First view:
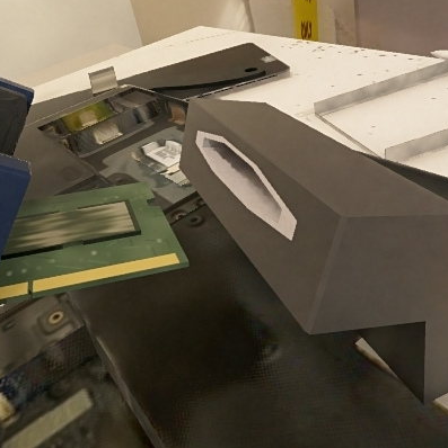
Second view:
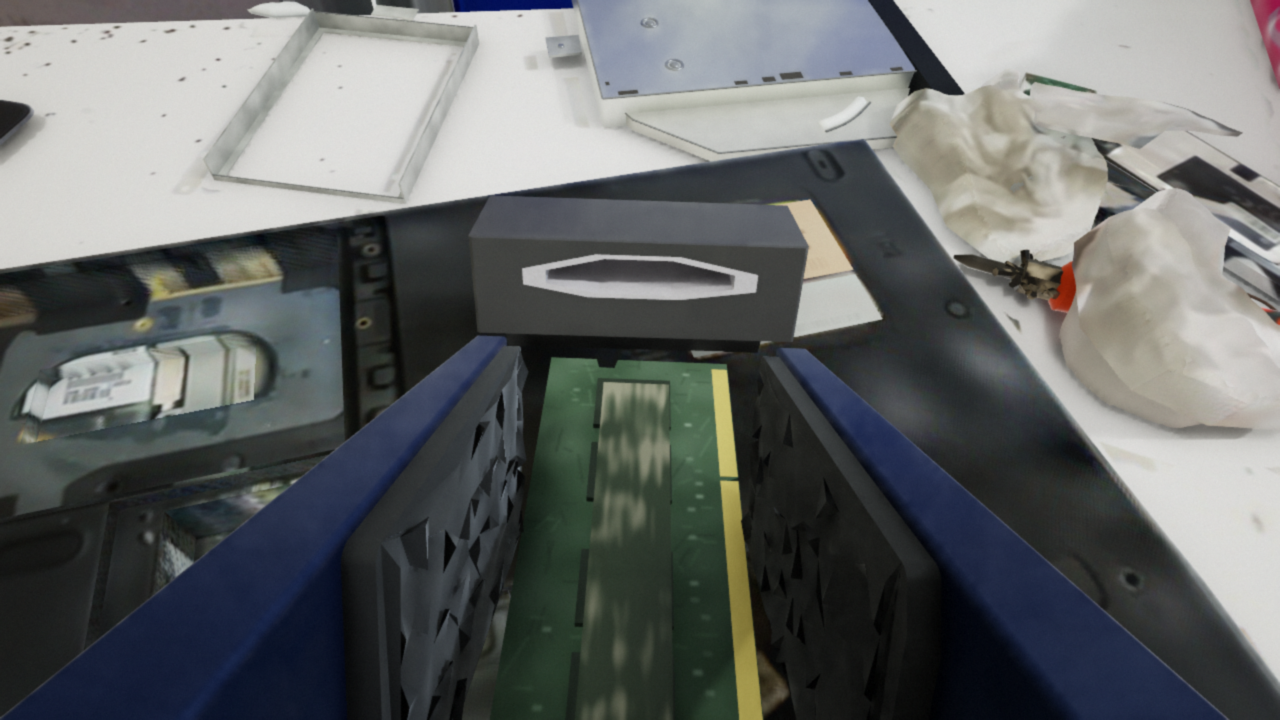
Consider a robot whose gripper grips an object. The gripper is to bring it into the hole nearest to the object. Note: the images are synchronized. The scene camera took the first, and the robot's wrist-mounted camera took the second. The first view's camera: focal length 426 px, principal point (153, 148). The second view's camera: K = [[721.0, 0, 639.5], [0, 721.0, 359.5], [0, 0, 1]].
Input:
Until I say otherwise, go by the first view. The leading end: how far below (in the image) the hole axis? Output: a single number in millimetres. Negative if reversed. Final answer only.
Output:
+8.6

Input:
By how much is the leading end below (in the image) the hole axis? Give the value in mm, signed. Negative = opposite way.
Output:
+8.6

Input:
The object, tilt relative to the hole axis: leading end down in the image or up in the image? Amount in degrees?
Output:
8.7 degrees up

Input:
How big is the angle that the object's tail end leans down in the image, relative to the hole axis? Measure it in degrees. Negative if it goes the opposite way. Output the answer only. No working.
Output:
+8.7

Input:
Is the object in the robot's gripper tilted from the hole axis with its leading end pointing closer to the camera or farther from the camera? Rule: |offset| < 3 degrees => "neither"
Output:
Closer

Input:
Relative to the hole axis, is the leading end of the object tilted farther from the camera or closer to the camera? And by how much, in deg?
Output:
5.5 degrees closer

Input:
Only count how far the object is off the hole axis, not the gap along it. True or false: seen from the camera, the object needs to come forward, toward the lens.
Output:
True
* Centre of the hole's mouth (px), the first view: (234, 171)
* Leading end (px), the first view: (164, 217)
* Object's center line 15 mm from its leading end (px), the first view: (84, 231)
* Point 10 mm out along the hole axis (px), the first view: (185, 170)
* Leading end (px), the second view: (639, 363)
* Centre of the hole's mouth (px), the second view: (640, 277)
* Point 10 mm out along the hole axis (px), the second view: (640, 303)
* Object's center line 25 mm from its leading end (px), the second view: (635, 482)
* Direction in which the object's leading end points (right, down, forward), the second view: [0.02, -0.66, 0.75]
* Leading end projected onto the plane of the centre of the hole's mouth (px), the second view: (639, 326)
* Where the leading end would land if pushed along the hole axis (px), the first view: (225, 215)
